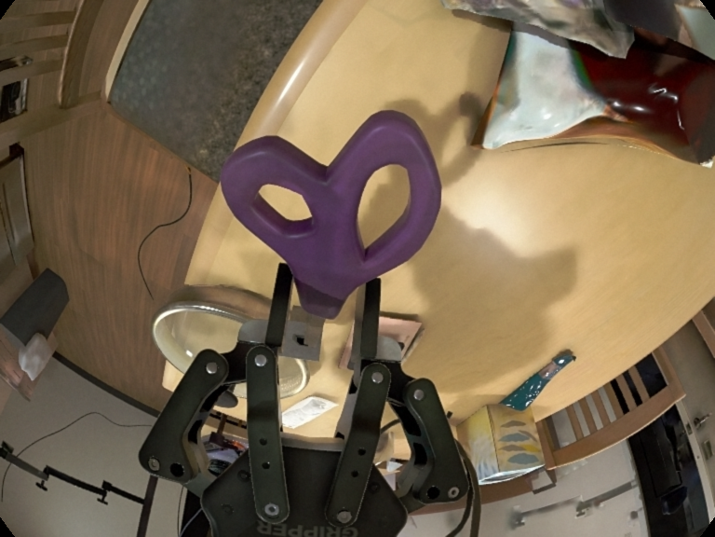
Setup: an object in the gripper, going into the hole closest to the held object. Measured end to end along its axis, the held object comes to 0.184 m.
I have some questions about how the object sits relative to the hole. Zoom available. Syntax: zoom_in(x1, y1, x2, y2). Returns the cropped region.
zoom_in(280, 290, 380, 390)
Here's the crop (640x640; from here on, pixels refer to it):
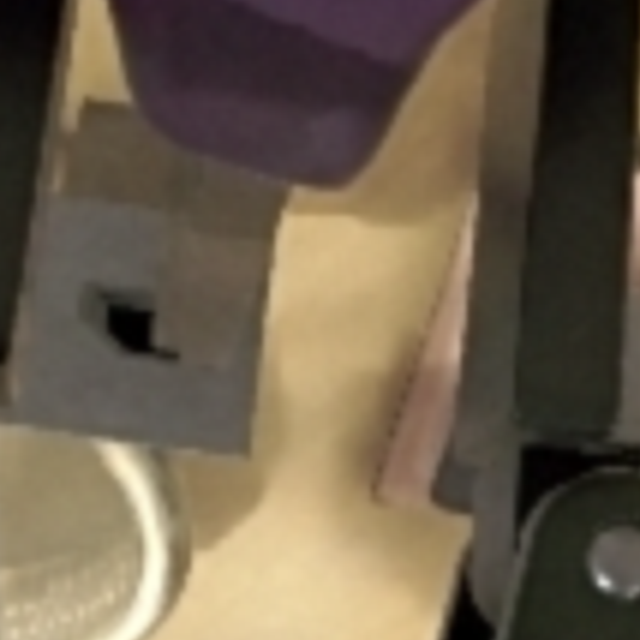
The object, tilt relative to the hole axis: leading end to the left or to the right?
left
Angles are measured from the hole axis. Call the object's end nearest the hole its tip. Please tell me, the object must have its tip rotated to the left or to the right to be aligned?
To the right.
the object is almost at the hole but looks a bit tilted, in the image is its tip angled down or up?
its tip is angled down.
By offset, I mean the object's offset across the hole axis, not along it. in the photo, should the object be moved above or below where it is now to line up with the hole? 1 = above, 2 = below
1
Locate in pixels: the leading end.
(191, 355)
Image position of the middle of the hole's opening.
(149, 325)
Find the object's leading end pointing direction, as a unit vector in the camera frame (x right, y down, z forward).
[-0.19, 0.53, 0.83]
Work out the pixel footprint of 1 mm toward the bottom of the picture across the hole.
8.1
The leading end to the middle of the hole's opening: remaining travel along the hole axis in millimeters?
Can't tell exactly when looking along the axis: about 0 to 21 mm. A look from the side would settle it.
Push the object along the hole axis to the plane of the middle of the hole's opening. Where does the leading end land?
(193, 359)
